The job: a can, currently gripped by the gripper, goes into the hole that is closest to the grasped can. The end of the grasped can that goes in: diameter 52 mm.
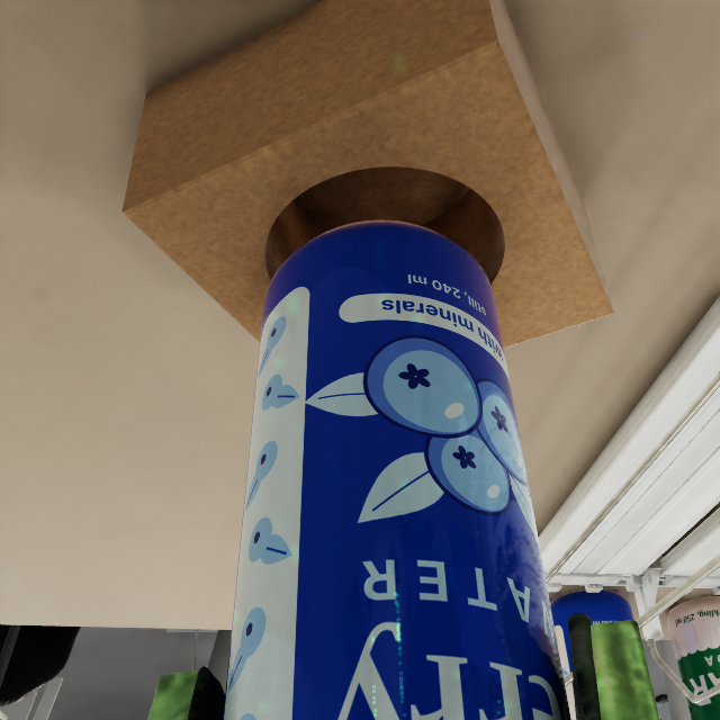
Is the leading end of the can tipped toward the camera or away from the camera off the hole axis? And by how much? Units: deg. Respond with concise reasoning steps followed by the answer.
If it were straight, the can would be seen about 50° from end-on
It's seen about 43° from end-on
Its back end leans 50 - 43 = 7° toward the camera, so its leading end points away from the camera
Answer: away, 7 degrees
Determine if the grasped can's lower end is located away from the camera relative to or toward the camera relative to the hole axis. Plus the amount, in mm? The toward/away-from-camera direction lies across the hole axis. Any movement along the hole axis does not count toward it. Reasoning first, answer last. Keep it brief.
Leading end at (378, 299), hole at (384, 259)
Gap along the axis ≈ 8.4 mm
Pushed straight in, it lands at (376, 271)
Its miss has a component of 11.6 px away from the camera
Scale that way ≈ 2.9 px/mm
Offset = 11.6 / 2.9 = 4.0 mm
Answer: away, 4.0 mm
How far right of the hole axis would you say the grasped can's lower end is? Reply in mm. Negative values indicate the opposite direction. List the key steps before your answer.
Leading end at (378, 299), hole at (384, 259)
Gap along the axis ≈ 8.4 mm
Pushed straight in, it lands at (376, 271)
Its miss has a component of 8.8 px left
Scale that way ≈ 4.27 px/mm
Offset = 8.8 / 4.27 = 2.1 mm
Answer: -2.1
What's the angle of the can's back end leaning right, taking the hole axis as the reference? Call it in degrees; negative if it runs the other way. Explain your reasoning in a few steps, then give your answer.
Leading end at (378, 299)
50 mm back along its center line: (385, 481)
If it were straight, that would be at (389, 496)
The difference has a component of 2.8 px left
At about 5.23 px/mm, that's 2.8 / 5.23 = 0.5 mm
Its back end leans asin(0.5 / 50) = 1° that way, so its leading end points right
Answer: -1
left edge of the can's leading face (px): (276, 304)
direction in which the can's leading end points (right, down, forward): [-0.01, -0.74, 0.67]
